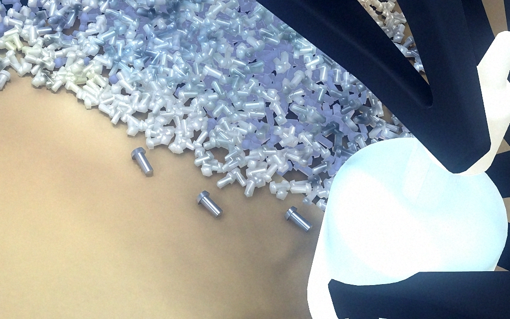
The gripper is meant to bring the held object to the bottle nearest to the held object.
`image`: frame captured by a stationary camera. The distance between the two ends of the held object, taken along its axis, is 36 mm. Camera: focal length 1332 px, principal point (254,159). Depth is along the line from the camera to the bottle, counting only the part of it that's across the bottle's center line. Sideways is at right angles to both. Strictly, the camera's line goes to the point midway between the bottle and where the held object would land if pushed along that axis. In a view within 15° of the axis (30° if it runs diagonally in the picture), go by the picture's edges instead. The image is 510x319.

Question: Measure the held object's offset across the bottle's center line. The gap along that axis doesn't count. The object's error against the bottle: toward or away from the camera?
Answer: Toward
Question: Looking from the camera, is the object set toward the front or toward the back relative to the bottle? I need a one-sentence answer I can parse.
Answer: It is set toward the front.
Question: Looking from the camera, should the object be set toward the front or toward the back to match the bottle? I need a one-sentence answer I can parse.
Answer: It should be set toward the back.
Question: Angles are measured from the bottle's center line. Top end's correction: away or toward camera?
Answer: toward
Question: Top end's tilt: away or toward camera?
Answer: away
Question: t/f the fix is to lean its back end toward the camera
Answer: true
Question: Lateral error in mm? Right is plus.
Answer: 3.4 mm
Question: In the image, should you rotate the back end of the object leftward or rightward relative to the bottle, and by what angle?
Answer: Leftward, 4°
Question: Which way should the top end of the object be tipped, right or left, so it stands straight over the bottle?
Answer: It should be tipped left.
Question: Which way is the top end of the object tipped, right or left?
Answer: It's tipped right.
